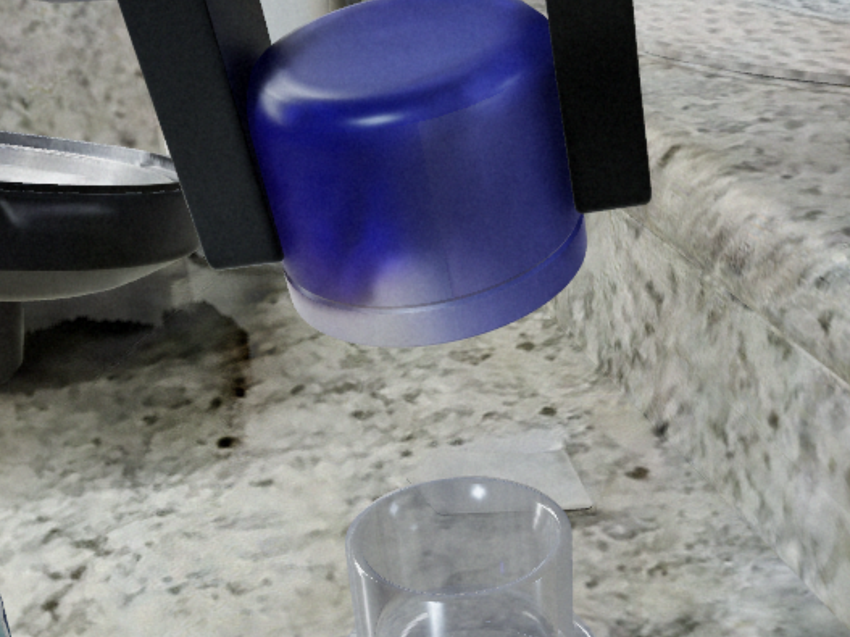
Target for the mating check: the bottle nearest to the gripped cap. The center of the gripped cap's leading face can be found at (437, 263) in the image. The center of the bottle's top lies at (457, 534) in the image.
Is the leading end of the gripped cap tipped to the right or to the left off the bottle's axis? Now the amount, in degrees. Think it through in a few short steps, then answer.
Leading end at (437, 263)
20 mm back along its center line: (399, 75)
If it were straight, that would be at (423, 63)
The difference has a component of 24.2 px to the left
At about 10.7 px/mm, that's 24.2 / 10.7 = 2.3 mm
Its top leans asin(2.3 / 20) = 7° that way, so its leading end points to the right
Answer: 7° right
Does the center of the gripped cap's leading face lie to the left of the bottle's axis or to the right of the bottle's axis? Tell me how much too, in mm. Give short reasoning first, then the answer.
Leading end at (437, 263), bottle at (457, 534)
Gap along the axis ≈ 29.7 mm
Pushed straight on, it lands at (455, 506)
Its miss has a component of 0.3 px to the left
Scale that way ≈ 8.86 px/mm
Offset = 0.3 / 8.86 = 0.0 mm
Answer: 0.0 mm
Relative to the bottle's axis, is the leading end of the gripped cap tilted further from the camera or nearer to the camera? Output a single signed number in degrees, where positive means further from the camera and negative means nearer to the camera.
8
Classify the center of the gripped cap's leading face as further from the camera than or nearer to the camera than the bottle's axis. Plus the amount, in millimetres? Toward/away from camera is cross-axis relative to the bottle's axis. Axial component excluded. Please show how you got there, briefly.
Leading end at (437, 263), bottle at (457, 534)
Gap along the axis ≈ 29.7 mm
Pushed straight on, it lands at (455, 506)
Its miss has a component of 28.4 px further from the camera
Scale that way ≈ 4.85 px/mm
Offset = 28.4 / 4.85 = 5.9 mm
Answer: 5.9 mm further
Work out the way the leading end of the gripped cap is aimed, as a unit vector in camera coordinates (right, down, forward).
[0.18, 0.74, 0.64]
